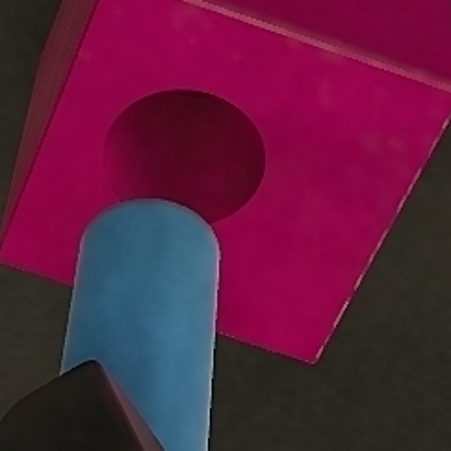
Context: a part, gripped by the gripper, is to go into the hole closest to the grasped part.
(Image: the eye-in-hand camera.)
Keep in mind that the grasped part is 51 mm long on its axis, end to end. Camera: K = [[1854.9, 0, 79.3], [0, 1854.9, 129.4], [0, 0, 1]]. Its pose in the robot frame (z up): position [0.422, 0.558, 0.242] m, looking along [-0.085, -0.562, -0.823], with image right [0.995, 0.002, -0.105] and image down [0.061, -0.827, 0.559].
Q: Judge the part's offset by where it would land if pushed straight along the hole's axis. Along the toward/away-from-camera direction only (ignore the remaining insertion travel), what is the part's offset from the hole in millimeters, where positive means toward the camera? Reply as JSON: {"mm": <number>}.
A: {"mm": 2.6}

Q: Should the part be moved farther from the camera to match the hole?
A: Yes

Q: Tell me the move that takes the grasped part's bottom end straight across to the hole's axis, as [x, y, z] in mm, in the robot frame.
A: [2.6, -2.7, 0.0]

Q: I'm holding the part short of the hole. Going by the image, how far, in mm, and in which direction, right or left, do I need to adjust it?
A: 2.7 mm, right

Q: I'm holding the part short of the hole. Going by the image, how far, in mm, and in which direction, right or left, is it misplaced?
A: 2.7 mm, left

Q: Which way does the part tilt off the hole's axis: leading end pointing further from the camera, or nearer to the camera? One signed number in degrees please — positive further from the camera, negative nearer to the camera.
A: -1

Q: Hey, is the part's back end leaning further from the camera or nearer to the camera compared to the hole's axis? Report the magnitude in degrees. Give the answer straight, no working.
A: Further, 1 degree

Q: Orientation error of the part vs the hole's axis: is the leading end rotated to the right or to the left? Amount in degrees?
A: 0 degrees

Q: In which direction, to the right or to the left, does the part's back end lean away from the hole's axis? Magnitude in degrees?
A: 0 degrees

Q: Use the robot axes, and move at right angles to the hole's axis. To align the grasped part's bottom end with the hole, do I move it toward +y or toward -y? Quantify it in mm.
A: -y, 2.7 mm

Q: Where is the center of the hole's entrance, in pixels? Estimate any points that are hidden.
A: (183, 160)

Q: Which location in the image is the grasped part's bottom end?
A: (150, 251)

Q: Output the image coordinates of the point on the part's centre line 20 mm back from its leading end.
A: (137, 369)

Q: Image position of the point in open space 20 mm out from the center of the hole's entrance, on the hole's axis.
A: (173, 258)

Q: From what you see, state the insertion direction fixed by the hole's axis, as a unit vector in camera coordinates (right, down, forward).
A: [0.10, -0.56, 0.82]

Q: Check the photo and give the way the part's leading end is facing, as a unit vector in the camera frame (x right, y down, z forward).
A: [0.10, -0.58, 0.81]

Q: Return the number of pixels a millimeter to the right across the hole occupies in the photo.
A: 8.0

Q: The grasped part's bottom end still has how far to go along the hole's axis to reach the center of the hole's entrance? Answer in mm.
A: 22.5 mm

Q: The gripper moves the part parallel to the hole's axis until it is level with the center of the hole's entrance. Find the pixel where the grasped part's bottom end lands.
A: (163, 140)

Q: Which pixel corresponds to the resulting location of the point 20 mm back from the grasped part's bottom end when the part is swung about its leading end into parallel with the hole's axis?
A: (136, 366)

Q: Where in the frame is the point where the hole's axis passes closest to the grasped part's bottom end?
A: (171, 271)

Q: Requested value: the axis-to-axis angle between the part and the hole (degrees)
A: 1 degree
